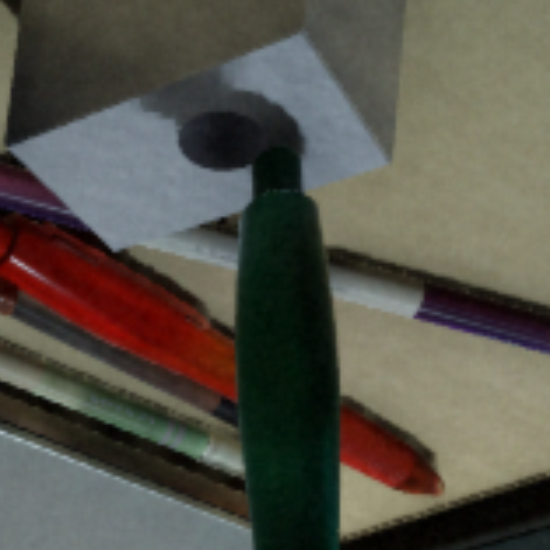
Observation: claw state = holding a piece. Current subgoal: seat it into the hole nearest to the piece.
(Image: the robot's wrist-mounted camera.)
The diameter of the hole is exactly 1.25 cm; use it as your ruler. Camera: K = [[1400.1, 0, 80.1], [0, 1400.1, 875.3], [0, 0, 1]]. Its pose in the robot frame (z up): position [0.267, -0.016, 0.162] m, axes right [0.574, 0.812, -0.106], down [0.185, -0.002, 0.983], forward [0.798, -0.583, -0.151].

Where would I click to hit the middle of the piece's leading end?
(276, 159)
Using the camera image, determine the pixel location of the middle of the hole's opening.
(221, 141)
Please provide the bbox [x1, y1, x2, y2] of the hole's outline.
[177, 110, 266, 170]
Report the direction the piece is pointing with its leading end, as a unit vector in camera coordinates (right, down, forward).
[-0.01, -0.97, 0.24]
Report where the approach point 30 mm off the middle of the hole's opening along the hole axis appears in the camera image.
(201, 338)
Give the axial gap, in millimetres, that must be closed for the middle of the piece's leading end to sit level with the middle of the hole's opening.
1 mm
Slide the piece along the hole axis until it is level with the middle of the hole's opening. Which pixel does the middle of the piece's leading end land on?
(277, 151)
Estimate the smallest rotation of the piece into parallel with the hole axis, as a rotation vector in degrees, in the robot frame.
[8, 0, 0]
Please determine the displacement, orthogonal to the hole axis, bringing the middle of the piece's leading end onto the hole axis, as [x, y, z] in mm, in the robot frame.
[-5.3, -6.0, 0.0]
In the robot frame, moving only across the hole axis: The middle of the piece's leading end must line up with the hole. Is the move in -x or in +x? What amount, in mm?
-x, 5 mm
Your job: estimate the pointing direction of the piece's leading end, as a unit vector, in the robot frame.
[0.00, -0.14, -0.99]
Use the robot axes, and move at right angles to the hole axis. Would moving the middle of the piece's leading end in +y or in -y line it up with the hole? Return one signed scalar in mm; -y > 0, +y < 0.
+6
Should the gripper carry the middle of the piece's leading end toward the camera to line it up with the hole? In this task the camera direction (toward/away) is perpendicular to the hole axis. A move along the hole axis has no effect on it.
Yes
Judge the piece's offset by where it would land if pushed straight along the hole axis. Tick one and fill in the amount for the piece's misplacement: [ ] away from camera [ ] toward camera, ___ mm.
Away from camera, 1 mm
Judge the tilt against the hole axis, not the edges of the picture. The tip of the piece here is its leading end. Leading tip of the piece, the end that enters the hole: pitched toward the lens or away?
Away
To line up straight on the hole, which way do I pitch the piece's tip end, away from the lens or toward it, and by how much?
Toward the lens, 5°
